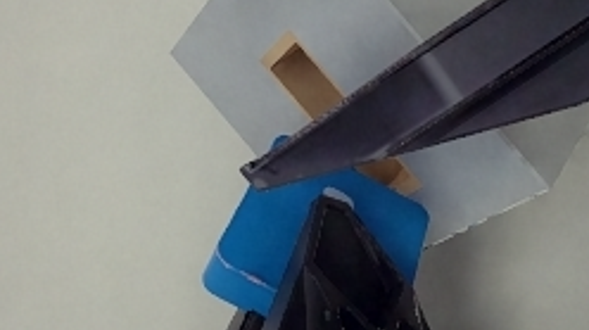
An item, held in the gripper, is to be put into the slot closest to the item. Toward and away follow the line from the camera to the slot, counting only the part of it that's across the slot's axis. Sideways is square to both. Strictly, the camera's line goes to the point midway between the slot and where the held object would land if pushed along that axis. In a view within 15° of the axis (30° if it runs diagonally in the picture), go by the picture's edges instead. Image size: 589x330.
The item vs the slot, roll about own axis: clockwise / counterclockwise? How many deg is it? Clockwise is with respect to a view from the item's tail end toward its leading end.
counterclockwise, 16°

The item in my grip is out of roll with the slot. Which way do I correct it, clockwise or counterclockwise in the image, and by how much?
Clockwise, by 16°.

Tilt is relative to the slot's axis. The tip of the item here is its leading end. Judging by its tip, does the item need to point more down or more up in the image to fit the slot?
down

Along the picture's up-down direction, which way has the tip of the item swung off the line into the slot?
Upward

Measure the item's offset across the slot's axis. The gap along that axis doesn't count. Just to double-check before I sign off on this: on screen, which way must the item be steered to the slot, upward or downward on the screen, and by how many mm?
Upward, 10 mm

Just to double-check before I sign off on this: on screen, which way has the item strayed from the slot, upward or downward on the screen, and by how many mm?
Downward, 10 mm

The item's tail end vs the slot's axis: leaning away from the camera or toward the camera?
toward

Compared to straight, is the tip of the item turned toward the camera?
No
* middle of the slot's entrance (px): (338, 121)
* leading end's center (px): (346, 184)
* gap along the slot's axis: 4 mm
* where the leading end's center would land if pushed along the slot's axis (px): (356, 173)
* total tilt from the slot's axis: 16°
